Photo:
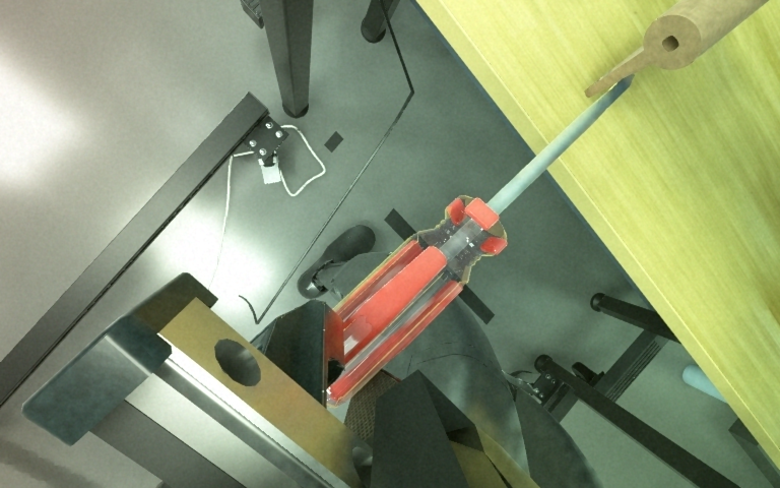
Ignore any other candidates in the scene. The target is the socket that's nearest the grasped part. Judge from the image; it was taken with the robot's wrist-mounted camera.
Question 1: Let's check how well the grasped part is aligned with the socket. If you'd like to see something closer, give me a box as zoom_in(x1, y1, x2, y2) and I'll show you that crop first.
zoom_in(560, 10, 710, 160)
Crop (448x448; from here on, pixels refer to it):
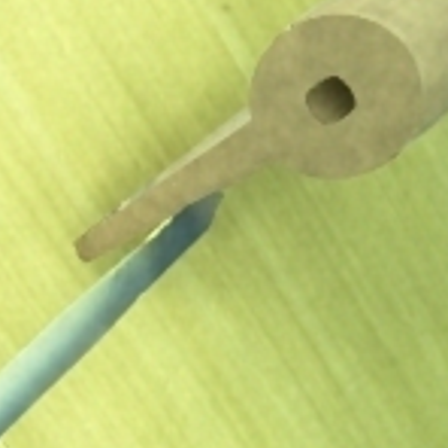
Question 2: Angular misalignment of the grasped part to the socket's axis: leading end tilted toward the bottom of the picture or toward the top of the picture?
up
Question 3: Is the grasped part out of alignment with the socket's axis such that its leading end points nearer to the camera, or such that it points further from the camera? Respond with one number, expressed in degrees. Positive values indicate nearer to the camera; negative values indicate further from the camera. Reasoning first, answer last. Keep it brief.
If it were straight, the grasped part would be seen about 45° from end-on
It's seen about 44° from end-on
Its tail end leans 45 - 44 = 1° nearer to the camera, so its leading end points further from the camera
So: -1
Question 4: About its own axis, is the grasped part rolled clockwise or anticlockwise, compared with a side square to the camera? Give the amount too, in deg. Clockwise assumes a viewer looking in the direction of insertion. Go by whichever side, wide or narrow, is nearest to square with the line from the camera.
clockwise, 7 deg
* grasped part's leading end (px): (217, 195)
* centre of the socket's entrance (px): (330, 100)
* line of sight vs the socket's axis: 41 deg
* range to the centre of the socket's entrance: 19.1 cm
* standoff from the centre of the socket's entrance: 20.7 mm
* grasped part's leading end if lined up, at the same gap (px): (214, 192)
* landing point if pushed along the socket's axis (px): (333, 103)
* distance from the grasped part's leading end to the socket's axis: 0.5 mm
